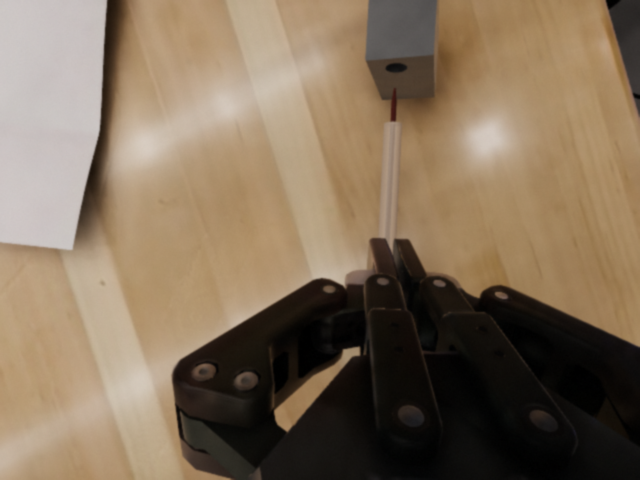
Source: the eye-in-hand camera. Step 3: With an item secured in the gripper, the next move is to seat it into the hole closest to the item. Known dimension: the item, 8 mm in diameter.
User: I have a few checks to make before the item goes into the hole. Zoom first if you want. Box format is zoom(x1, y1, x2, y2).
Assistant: zoom(340, 40, 450, 150)
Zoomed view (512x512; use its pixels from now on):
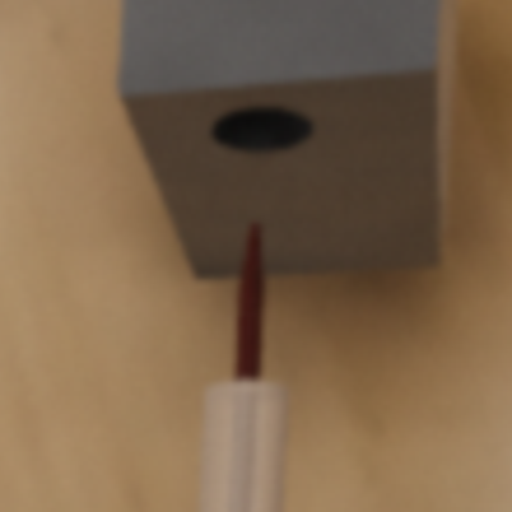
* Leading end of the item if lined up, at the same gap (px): [255, 230]
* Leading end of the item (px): [255, 224]
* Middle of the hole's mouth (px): [261, 130]
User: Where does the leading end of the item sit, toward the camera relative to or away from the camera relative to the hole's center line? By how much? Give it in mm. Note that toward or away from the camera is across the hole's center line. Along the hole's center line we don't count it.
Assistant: 2 mm toward
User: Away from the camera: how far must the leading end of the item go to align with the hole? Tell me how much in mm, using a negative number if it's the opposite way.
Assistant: 2
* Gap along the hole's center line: 10 mm
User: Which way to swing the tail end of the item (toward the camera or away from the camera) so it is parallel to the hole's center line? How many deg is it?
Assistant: 0 degrees
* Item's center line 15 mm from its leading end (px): [247, 381]
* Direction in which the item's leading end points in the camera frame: [0.05, -1.00, -0.02]
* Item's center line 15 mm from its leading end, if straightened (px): [245, 381]
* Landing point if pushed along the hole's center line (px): [261, 123]
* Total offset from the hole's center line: 2 mm
